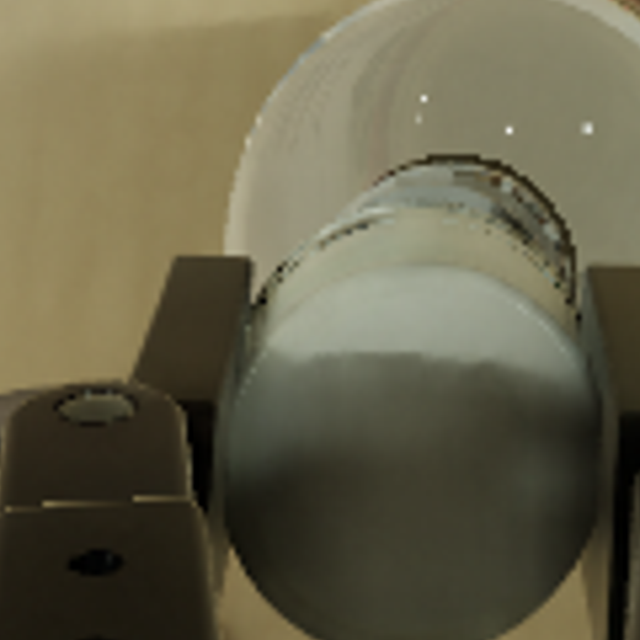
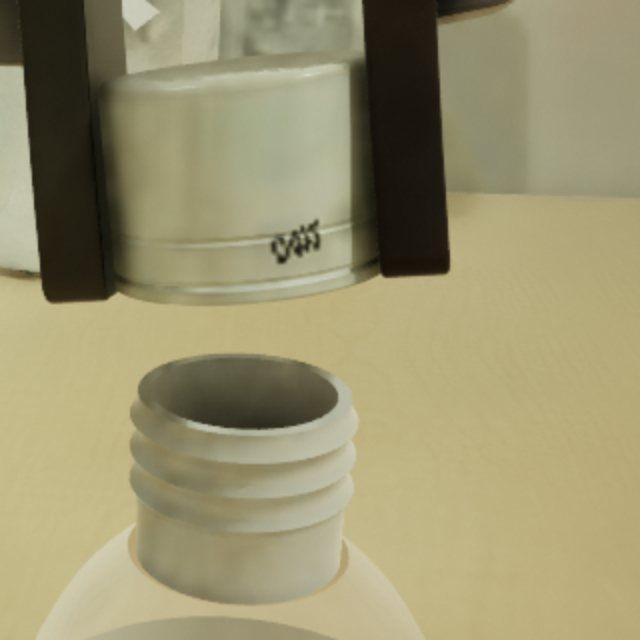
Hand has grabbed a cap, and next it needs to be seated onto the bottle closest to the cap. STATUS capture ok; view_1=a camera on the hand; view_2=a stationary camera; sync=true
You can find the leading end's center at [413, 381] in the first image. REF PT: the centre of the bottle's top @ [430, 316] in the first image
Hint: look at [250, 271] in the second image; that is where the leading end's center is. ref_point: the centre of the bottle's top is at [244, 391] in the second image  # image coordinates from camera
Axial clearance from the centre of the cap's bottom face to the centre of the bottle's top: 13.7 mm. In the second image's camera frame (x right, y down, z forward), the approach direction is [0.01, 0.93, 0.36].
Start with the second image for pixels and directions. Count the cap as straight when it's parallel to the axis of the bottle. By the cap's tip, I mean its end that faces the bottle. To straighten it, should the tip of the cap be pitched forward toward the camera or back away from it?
The tip should be pitched back away from the camera.
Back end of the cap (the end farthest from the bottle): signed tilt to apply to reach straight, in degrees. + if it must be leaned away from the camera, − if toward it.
-4°
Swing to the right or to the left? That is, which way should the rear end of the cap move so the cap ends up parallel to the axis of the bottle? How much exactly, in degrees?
right, 7°
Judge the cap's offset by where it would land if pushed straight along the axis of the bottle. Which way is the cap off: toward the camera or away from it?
Away from the camera, 3.3 mm.
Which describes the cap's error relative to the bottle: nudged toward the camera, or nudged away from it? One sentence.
It's nudged away from the camera.
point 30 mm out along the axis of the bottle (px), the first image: [389, 380]
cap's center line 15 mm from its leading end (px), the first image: [413, 431]
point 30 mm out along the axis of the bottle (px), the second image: [255, 137]
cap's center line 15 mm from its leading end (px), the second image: [239, 141]
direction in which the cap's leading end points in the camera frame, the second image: [0.12, 0.95, 0.27]
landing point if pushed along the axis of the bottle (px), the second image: [245, 380]
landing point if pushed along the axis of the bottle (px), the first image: [430, 351]
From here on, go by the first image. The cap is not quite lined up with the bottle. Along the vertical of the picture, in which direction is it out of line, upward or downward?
Downward
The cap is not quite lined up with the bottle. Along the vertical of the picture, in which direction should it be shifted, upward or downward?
Upward
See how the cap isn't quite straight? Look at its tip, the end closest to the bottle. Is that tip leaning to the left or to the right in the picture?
Left
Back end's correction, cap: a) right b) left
b
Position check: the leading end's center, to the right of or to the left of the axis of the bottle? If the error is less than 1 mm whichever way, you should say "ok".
ok
